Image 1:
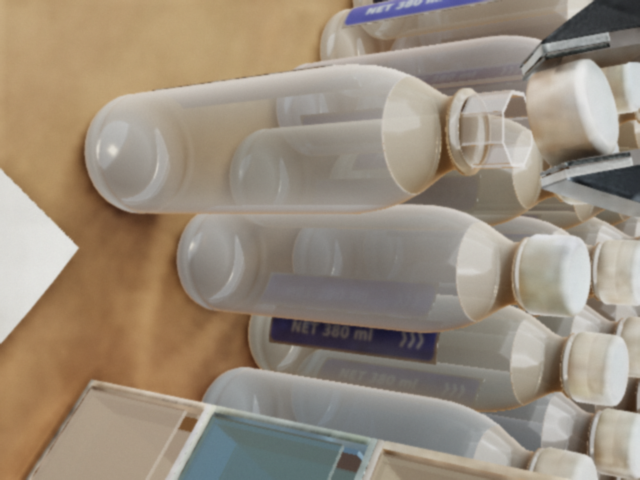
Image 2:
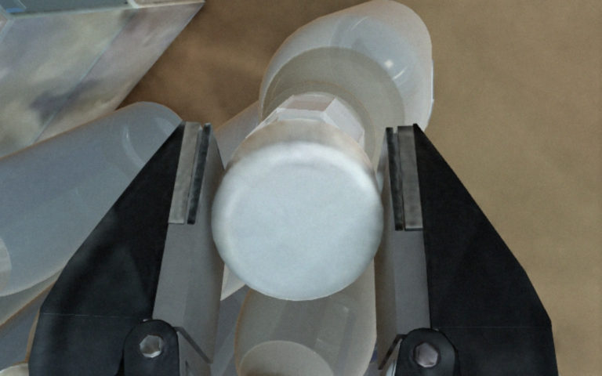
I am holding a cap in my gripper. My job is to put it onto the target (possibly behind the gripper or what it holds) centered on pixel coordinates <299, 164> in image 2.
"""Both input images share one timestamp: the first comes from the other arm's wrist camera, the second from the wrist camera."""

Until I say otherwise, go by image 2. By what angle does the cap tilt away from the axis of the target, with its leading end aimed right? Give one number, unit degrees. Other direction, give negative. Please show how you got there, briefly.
Leading end at (299, 193)
10 mm back along its center line: (297, 211)
If it were straight, that would be at (287, 212)
The difference has a component of 9.8 px right
At about 5.08 px/mm, that's 9.8 / 5.08 = 1.9 mm
Its back end leans asin(1.9 / 10) = 11° that way, so its leading end points left
=> -11
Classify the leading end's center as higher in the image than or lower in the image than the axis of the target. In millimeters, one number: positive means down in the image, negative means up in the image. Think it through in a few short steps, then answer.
Leading end at (299, 193), target at (299, 164)
Gap along the axis ≈ 8.9 mm
Pushed straight on, it lands at (308, 178)
Its miss has a component of 13.1 px down in the image
Scale that way ≈ 4.19 px/mm
Offset = 13.1 / 4.19 = 3.1 mm
=> 3.1
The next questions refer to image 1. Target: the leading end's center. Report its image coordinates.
(547, 121)
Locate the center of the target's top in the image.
(518, 129)
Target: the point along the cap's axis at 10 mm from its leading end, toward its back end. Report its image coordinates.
(577, 112)
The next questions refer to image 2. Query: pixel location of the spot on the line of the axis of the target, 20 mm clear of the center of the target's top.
(275, 198)
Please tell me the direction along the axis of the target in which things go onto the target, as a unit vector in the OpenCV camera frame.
[0.23, -0.36, 0.90]
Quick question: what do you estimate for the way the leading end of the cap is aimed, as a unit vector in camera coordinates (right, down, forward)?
[0.03, -0.35, 0.94]
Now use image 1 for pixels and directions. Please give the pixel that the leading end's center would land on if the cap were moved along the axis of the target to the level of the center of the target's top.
(521, 123)
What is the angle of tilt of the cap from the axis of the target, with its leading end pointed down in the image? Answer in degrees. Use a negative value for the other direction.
11
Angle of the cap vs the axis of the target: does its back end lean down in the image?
no
